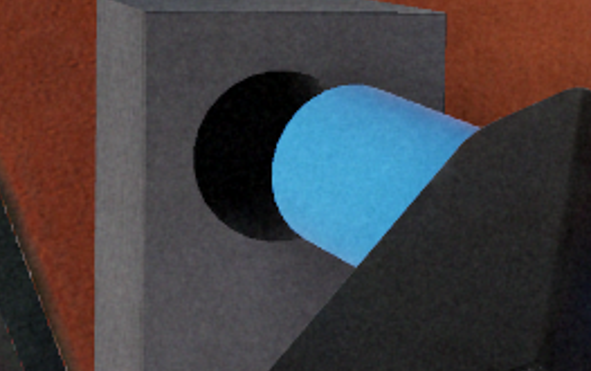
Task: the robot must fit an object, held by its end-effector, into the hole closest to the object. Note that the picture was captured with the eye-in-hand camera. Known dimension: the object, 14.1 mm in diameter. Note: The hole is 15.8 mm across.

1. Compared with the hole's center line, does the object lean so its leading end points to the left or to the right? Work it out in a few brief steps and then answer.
Leading end at (342, 164)
10 mm back along its center line: (400, 191)
If it were straight, that would be at (373, 179)
The difference has a component of 27.8 px to the right
At about 11.96 px/mm, that's 27.8 / 11.96 = 2.3 mm
Its tail end leans asin(2.3 / 10) = 13° that way, so its leading end points to the left
So: Left
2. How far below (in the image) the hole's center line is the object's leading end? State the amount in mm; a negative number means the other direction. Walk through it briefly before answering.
Leading end at (342, 164), hole at (279, 156)
Gap along the axis ≈ 13.7 mm
Pushed straight in, it lands at (305, 145)
Its miss has a component of 10.1 px toward the top of the picture
Scale that way ≈ 10.77 px/mm
Offset = 10.1 / 10.77 = 0.9 mm
So: -0.9
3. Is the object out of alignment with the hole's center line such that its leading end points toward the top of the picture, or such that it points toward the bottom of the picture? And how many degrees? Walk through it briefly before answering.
Leading end at (342, 164)
10 mm back along its center line: (400, 191)
If it were straight, that would be at (373, 179)
The difference has a component of 13.3 px toward the bottom of the picture
At about 12.25 px/mm, that's 13.3 / 12.25 = 1.1 mm
Its tail end leans asin(1.1 / 10) = 6° that way, so its leading end points toward the top of the picture
So: 6 degrees up
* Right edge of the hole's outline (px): (363, 152)
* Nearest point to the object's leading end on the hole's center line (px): (315, 176)
